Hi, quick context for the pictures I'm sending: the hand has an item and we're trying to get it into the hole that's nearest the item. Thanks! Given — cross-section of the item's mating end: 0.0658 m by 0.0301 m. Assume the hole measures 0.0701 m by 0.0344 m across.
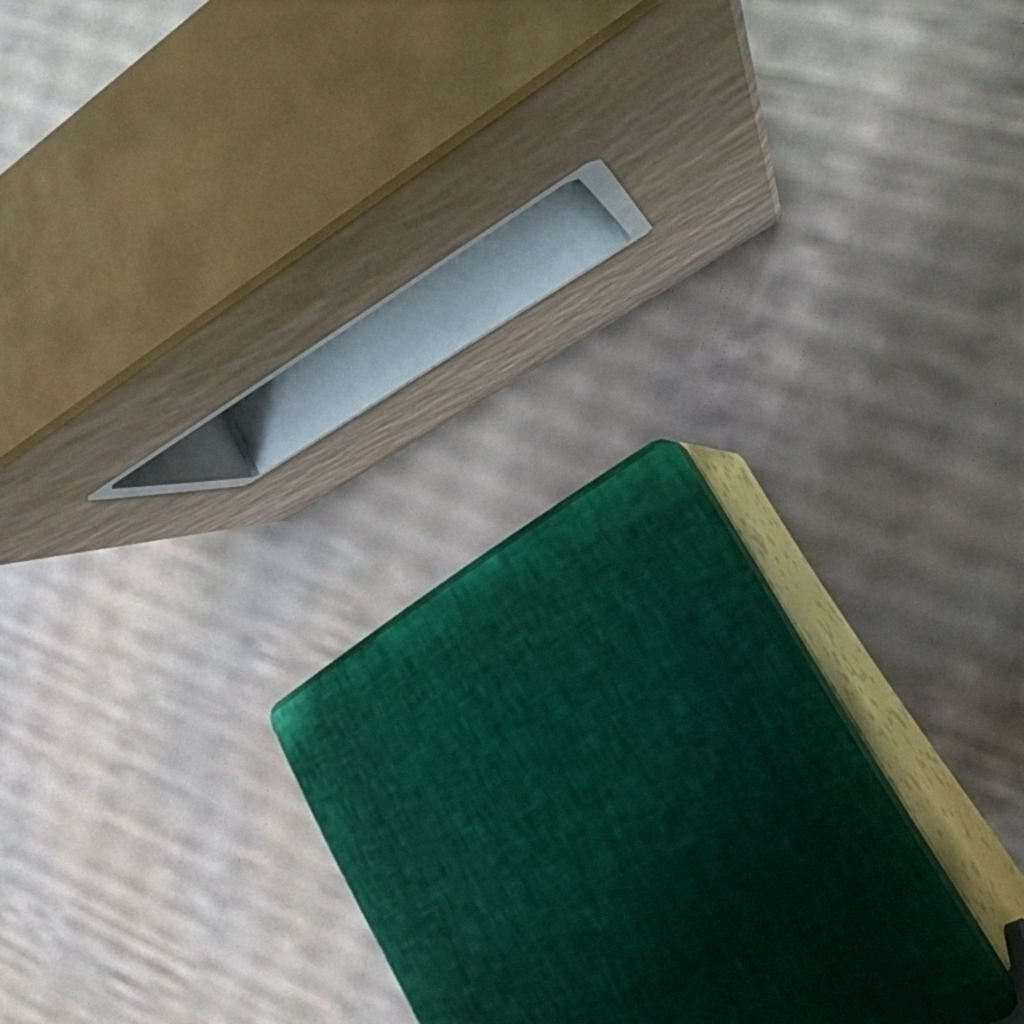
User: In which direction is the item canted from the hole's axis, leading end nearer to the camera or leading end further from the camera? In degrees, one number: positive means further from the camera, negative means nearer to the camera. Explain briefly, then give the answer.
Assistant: If it were straight, the item would be seen about 88° from end-on
It's seen about 78° from end-on
Its back end leans 88 - 78 = 10° nearer to the camera, so its leading end points further from the camera
Final answer: 10
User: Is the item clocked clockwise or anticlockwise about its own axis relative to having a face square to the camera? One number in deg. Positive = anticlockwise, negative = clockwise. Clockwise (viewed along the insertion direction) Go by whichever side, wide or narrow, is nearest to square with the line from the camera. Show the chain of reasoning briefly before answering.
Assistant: Across its leading end, its midline runs from (332, 692) to (698, 436)
Square to the camera, that would run from (279, 696) to (710, 459)
So it's rolled about 27° anticlockwise
Final answer: 27
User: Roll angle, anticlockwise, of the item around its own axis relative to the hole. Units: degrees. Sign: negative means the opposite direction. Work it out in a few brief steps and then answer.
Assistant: Across its leading end, its midline runs from (332, 692) to (698, 436)
Matched to the hole, that would run from (316, 695) to (706, 439)
So it's rolled about 7° anticlockwise
Final answer: 7
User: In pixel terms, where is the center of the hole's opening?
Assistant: (382, 357)
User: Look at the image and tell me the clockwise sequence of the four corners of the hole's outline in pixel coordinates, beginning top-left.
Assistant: (105, 489), (576, 176), (635, 237), (253, 478)
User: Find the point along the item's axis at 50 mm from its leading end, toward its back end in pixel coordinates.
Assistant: (695, 938)
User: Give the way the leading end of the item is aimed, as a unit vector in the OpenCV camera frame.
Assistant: [-0.47, -0.84, 0.26]
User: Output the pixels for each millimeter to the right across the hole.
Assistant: 7.5
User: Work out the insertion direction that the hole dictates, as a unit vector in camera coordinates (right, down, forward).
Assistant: [-0.47, -0.88, 0.08]
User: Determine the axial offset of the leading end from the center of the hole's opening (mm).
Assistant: 32.8 mm
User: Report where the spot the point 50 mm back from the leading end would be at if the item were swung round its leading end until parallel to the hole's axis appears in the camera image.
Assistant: (679, 923)
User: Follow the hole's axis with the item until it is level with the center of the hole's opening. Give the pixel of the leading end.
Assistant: (384, 360)
